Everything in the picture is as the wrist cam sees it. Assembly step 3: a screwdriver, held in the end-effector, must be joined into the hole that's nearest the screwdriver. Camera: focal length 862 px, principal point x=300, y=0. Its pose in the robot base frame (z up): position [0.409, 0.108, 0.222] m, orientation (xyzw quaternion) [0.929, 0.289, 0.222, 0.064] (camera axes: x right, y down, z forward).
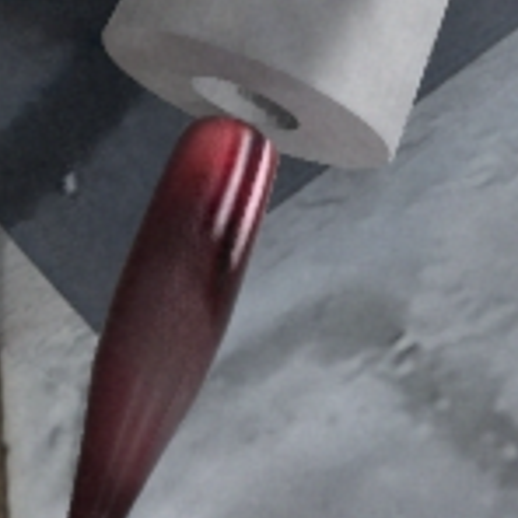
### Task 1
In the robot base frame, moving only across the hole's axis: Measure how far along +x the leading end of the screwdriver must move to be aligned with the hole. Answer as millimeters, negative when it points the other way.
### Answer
-1.7
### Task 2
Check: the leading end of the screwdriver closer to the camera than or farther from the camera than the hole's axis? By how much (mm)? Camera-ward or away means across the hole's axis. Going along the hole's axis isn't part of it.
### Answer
Hard to tell from this view: somewhere between 6.0 mm closer and 4.0 mm farther. I'd look again from closer, or from another side.
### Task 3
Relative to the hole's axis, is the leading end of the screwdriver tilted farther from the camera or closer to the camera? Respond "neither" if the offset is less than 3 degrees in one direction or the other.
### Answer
farther
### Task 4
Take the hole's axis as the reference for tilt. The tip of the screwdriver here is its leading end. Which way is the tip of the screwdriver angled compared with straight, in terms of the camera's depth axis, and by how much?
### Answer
Away from the camera, 20°
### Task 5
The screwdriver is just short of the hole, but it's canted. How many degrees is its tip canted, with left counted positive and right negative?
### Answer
+2°
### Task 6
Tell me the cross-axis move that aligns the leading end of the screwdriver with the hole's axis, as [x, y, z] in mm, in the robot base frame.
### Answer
[-1.7, 0.9, 2.1]
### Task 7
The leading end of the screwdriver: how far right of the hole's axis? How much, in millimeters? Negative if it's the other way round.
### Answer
+0.4
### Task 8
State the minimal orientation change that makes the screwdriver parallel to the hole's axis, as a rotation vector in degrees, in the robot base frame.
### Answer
[19, 3, 7]
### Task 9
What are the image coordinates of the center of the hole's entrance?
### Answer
x=244, y=104
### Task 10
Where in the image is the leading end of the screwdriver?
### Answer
x=234, y=135
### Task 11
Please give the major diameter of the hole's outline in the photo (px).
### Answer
118 px
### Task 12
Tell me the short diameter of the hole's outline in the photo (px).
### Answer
29 px
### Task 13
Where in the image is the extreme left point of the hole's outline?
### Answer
x=190, y=81
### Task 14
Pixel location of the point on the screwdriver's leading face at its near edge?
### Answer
x=243, y=112
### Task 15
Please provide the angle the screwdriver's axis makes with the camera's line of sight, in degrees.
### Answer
58 degrees
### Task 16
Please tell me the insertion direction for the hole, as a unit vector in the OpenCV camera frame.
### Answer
[0.36, -0.85, 0.37]
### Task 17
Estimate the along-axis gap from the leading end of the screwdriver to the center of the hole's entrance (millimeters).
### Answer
4.7 mm
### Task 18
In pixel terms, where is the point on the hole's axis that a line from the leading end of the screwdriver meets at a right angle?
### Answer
x=233, y=131
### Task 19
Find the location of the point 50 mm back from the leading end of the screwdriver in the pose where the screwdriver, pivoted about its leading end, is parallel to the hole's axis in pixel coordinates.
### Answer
x=94, y=461
